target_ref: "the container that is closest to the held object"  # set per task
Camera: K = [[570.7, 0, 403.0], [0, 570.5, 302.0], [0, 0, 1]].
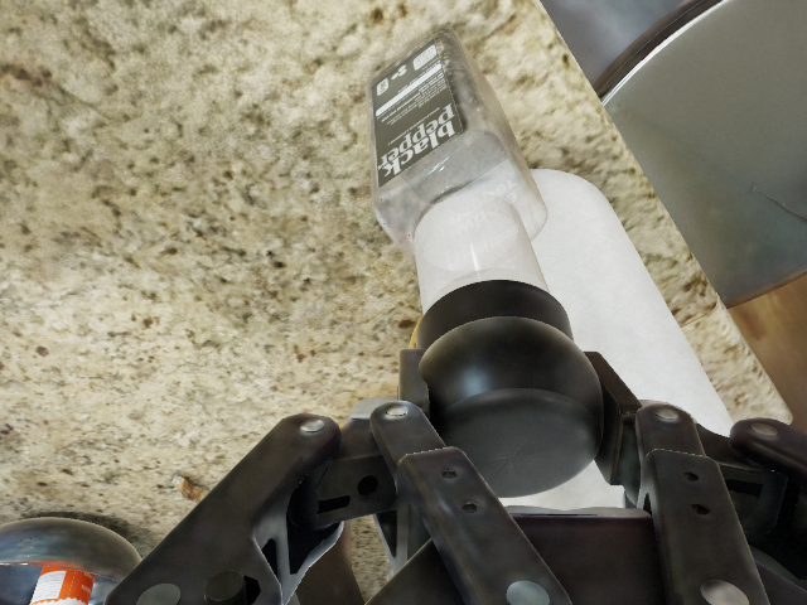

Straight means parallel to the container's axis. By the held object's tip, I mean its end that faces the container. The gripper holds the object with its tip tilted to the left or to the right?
The tip is tilted to the right.

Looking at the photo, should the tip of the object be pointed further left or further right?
It should be pointed further left.

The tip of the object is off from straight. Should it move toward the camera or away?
toward
